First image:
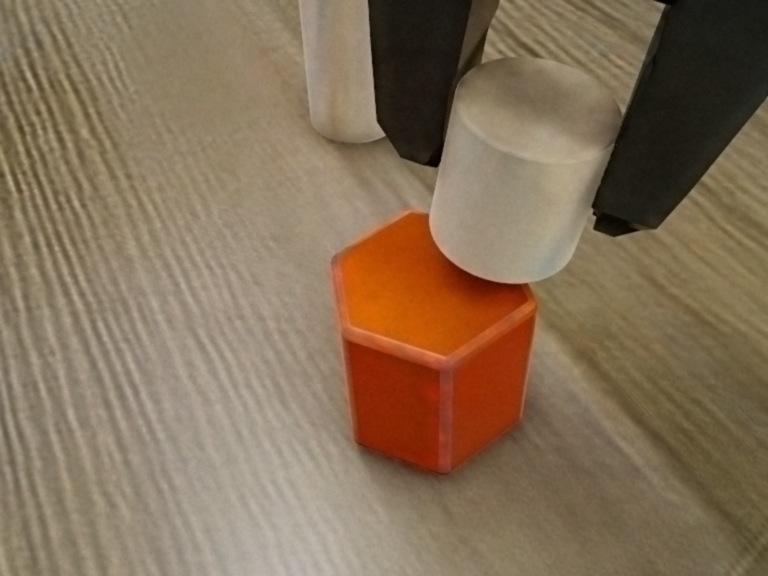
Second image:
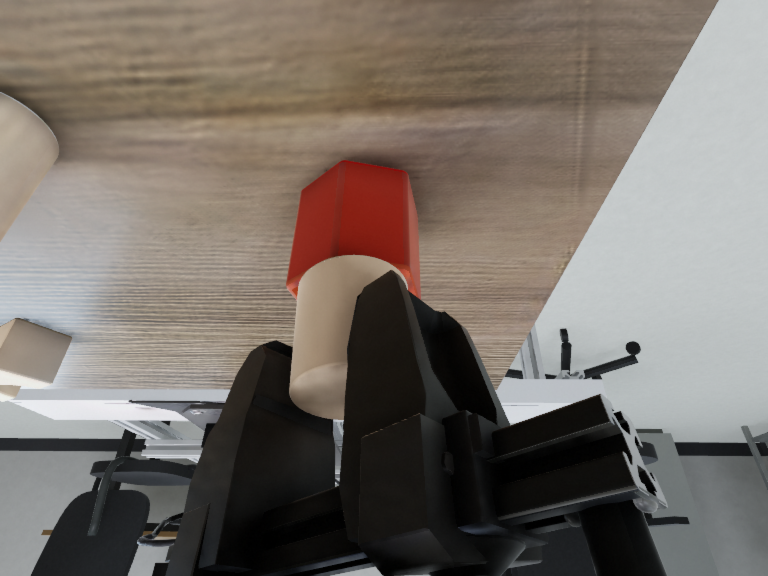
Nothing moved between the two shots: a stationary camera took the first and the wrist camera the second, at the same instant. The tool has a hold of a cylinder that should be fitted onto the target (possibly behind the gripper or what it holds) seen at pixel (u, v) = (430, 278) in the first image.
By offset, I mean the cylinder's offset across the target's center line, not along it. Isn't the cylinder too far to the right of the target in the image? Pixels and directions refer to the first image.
Yes
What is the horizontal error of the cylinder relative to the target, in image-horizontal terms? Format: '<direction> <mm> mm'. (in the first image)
right 13.4 mm
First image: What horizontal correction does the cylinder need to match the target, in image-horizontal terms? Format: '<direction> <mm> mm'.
left 13.4 mm
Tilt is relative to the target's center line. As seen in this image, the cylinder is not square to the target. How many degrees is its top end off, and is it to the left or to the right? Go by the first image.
7.6 degrees, to the right
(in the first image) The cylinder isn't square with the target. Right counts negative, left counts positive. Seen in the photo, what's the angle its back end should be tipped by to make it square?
7.6°
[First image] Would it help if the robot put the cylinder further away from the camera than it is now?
No
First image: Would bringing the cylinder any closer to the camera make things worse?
No
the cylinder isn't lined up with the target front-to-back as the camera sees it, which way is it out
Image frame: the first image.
back, away from the camera
